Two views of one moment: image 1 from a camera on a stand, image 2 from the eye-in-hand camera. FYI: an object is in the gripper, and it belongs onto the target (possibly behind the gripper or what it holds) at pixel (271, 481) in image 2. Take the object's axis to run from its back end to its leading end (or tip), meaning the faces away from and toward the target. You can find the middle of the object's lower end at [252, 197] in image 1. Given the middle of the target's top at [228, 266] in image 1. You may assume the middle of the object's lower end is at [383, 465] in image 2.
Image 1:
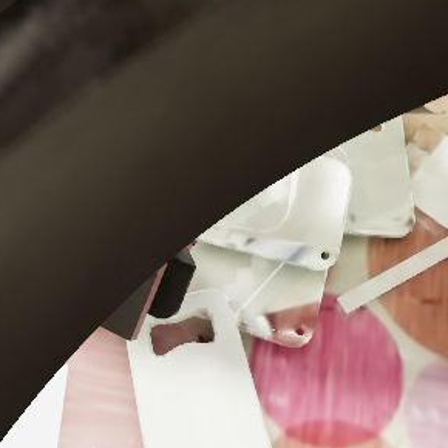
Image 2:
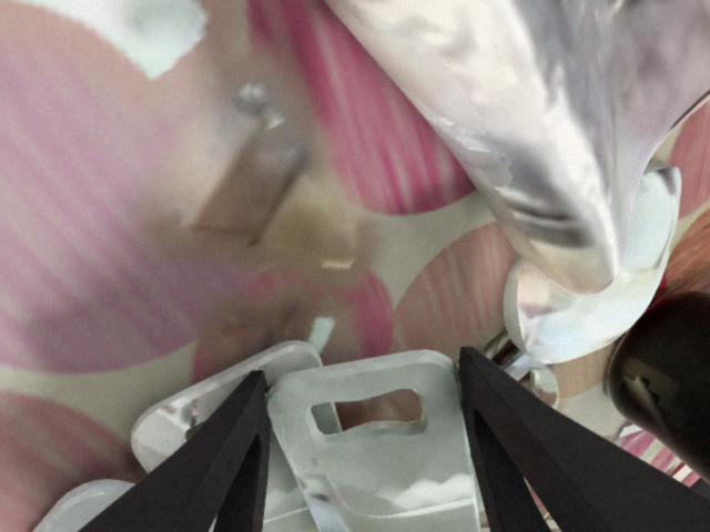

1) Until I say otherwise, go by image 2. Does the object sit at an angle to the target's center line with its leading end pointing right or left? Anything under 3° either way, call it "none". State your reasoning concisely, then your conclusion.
Leading end at [383, 465]
10 mm back along its center line: [386, 498]
If it were straight, that would be at [403, 493]
The difference has a component of 17.1 px left
At about 3.77 px/mm, that's 17.1 / 3.77 = 4.5 mm
Its back end leans asin(4.5 / 10) = 27° that way, so its leading end points right
Final answer: right

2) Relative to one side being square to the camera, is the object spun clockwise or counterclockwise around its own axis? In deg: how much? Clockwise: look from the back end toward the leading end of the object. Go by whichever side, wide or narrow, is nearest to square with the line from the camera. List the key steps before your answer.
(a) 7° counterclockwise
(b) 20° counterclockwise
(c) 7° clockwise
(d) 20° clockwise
Across its leading end, its midline runs from [301, 478] to [468, 452]
Square to the camera, that would run from [299, 472] to [469, 459]
So it's rolled about 7° counterclockwise
Final answer: a

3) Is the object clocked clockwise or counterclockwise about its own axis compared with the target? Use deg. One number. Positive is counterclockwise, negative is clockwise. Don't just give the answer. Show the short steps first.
Across its leading end, its midline runs from [301, 478] to [468, 452]
Matched to the target, that would run from [300, 477] to [468, 454]
So it's rolled about 2° counterclockwise
Final answer: 2
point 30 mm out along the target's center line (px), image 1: [228, 234]
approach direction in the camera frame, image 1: [0.04, 0.64, 0.77]
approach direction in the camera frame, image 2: [-0.48, -0.41, 0.77]
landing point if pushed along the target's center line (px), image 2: [360, 433]
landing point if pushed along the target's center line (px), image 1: [252, 212]

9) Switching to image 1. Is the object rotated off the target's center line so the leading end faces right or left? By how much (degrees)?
10° right

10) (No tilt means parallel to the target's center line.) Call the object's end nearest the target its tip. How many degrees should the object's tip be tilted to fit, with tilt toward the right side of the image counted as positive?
-10°
